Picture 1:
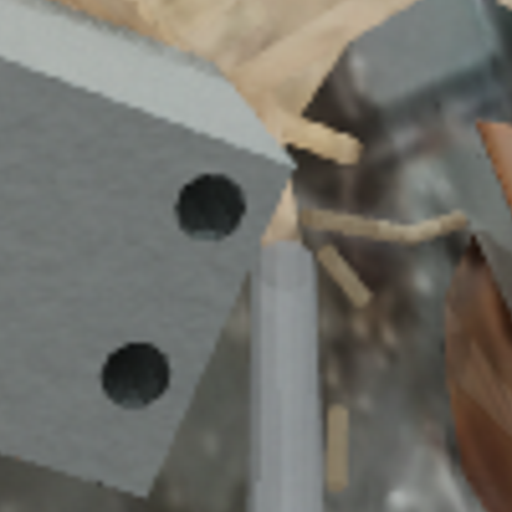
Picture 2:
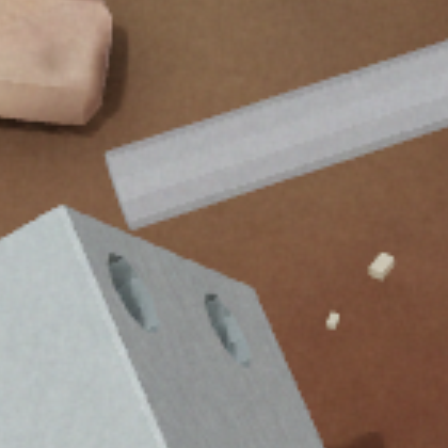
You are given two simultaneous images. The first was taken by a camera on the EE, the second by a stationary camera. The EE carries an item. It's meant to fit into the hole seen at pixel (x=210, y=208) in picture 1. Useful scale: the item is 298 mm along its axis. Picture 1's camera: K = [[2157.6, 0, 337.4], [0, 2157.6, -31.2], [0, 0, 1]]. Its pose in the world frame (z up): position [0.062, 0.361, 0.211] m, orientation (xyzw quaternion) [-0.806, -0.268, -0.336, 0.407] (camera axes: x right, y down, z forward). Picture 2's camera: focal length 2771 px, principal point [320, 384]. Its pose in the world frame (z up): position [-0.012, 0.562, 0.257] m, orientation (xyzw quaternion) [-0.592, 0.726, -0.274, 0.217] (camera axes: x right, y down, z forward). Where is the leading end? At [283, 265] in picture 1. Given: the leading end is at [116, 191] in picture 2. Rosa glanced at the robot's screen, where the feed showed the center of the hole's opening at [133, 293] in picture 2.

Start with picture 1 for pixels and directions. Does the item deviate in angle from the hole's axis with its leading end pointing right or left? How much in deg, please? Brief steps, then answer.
Leading end at [283, 265]
30 mm back along its center line: [285, 441]
If it were straight, that would be at [353, 369]
The difference has a component of 64.8 px left
At about 9.93 px/mm, that's 64.8 / 9.93 = 6.5 mm
Its tail end leans asin(6.5 / 30) = 13° that way, so its leading end points right
Final answer: right, 13°
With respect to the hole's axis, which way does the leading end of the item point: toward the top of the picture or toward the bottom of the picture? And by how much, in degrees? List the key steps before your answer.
Leading end at [283, 265]
30 mm back along its center line: [285, 441]
If it were straight, that would be at [353, 369]
The difference has a component of 71.7 px toward the bottom of the picture
At about 9.5 px/mm, that's 71.7 / 9.5 = 7.5 mm
Its tail end leans asin(7.5 / 30) = 14° that way, so its leading end points toward the top of the picture
Final answer: up, 14°
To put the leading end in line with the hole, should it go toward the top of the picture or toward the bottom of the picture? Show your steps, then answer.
Leading end at [283, 265], hole at [210, 208]
Gap along the axis ≈ 1.3 mm
Pushed straight in, it lands at [281, 261]
Its miss has a component of 59.5 px toward the bottom of the picture
Scale that way ≈ 8.58 px/mm
Offset = 59.5 / 8.58 = 6.9 mm
Final answer: up
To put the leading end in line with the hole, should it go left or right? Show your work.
Leading end at [283, 265], hole at [210, 208]
Gap along the axis ≈ 1.3 mm
Pushed straight in, it lands at [281, 261]
Its miss has a component of 70.4 px right
Scale that way ≈ 8.87 px/mm
Offset = 70.4 / 8.87 = 7.9 mm
Final answer: left
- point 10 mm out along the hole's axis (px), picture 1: [229, 237]
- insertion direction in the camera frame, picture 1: [-0.25, -0.21, 0.94]
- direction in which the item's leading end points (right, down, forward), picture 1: [-0.03, -0.46, 0.89]
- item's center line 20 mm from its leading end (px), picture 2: [333, 120]
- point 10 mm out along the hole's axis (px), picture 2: [231, 237]
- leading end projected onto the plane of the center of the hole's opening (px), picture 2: [104, 198]
